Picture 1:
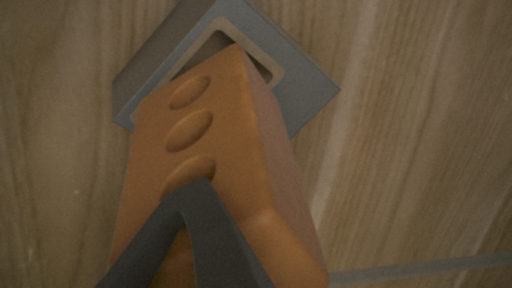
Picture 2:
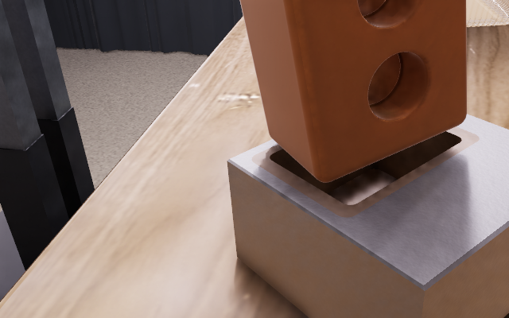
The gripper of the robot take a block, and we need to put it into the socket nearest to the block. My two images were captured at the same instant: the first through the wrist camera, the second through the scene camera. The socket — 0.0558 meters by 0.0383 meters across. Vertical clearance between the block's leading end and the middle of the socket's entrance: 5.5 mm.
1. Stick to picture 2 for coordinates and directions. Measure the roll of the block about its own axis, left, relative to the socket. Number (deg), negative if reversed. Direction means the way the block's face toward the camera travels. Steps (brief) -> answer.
Across its leading end, its midline runs from (295, 162) to (430, 105)
Matched to the socket, that would run from (307, 170) to (416, 100)
So it's rolled about 14° left
=> 14
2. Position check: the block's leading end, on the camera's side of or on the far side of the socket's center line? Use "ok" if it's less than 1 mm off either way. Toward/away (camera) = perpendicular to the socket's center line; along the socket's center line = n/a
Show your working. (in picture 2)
Picture 2: leading end at (365, 132), socket at (366, 148)
Picture 1: leading end at (209, 100), socket at (208, 95)
Let g be the gap along the axis, d the offset away from picture 2's camera, and s the offset to the right in picture 2
s ≈ -0.6 mm
In picture 2 it looks 5.0 mm out along the axis: 0.86 g + 0.52 d = 5.0
In picture 1 it looks 2.2 mm out along the axis: 0.49 g - 0.83 d + 0.27 s = 2.2
Solving: g = 5.6 mm, d = 0.4 mm
=> ok
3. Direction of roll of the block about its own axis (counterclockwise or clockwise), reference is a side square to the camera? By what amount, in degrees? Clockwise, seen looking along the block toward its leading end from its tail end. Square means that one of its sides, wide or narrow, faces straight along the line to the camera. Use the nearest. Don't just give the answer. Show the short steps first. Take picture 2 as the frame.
Across its leading end, its midline runs from (295, 162) to (430, 105)
Square to the camera, that would run from (286, 142) to (447, 123)
So it's rolled about 30° counterclockwise
=> counterclockwise, 30°
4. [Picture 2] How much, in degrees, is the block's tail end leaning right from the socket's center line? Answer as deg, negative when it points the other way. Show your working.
Leading end at (365, 132)
30 mm back along its center line: (355, 48)
If it were straight, that would be at (369, 47)
The difference has a component of 13.6 px left
At about 3.35 px/mm, that's 13.6 / 3.35 = 4.1 mm
Its tail end leans asin(4.1 / 30) = 8° that way, so its leading end points right
=> -8
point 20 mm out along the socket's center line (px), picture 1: (215, 116)
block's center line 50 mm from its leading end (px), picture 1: (212, 164)
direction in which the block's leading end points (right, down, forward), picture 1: [-0.11, -0.57, 0.81]
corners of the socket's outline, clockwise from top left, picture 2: (265, 156), (378, 103), (465, 139), (350, 207)
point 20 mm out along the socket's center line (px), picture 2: (368, 94)
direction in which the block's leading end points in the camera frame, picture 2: [0.20, 0.83, 0.52]
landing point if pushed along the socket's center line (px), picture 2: (364, 147)
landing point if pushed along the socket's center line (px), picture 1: (207, 94)
